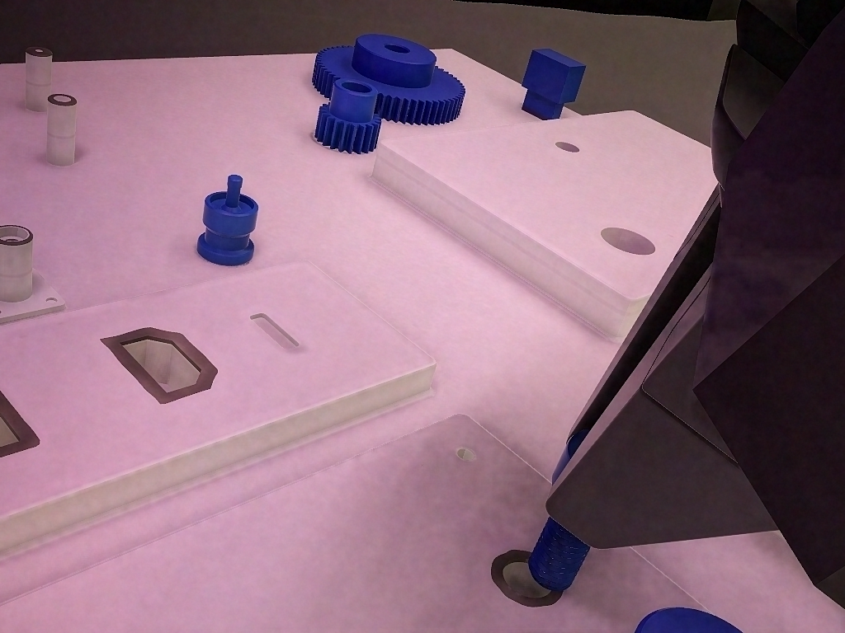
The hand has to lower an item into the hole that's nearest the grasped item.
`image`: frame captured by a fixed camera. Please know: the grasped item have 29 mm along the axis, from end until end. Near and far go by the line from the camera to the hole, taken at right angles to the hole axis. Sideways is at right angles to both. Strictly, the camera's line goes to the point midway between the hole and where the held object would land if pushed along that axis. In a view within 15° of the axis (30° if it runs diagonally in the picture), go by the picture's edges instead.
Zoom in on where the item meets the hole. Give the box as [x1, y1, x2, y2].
[480, 453, 660, 633]
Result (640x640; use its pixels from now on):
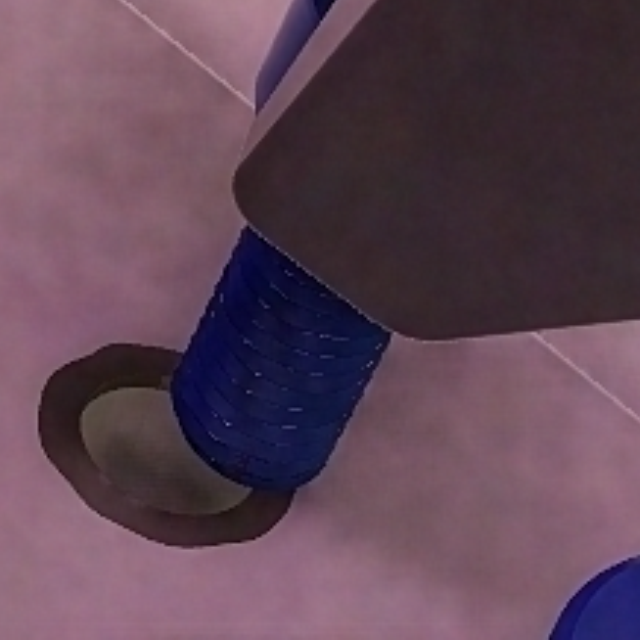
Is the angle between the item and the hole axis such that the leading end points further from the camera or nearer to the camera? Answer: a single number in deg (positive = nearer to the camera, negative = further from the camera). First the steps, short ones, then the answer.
If it were straight, the item would be seen about 48° from end-on
It's seen about 42° from end-on
Its top leans 48 - 42 = 6° nearer to the camera, so its leading end points further from the camera
Final answer: -6
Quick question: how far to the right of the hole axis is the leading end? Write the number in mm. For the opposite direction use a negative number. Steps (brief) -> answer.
Leading end at (248, 421), hole at (169, 443)
Gap along the axis ≈ 0.8 mm
Pushed straight in, it lands at (243, 432)
Its miss has a component of 64.9 px to the right
Scale that way ≈ 21.22 px/mm
Offset = 64.9 / 21.22 = 3.1 mm
Final answer: 3.1
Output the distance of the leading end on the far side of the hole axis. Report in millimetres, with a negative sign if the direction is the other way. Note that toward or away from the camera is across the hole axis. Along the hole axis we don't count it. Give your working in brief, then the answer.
Leading end at (248, 421), hole at (169, 443)
Gap along the axis ≈ 0.8 mm
Pushed straight in, it lands at (243, 432)
Its miss has a component of 40.7 px further from the camera
Scale that way ≈ 14.28 px/mm
Offset = 40.7 / 14.28 = 2.9 mm
Final answer: 2.9
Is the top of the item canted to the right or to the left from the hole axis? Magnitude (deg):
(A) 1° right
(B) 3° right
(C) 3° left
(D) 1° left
B
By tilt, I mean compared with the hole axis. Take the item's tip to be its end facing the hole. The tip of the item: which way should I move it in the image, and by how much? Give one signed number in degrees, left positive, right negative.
-3°
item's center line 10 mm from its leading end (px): (314, 291)
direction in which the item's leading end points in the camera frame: [-0.23, 0.77, 0.60]
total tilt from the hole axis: 6°
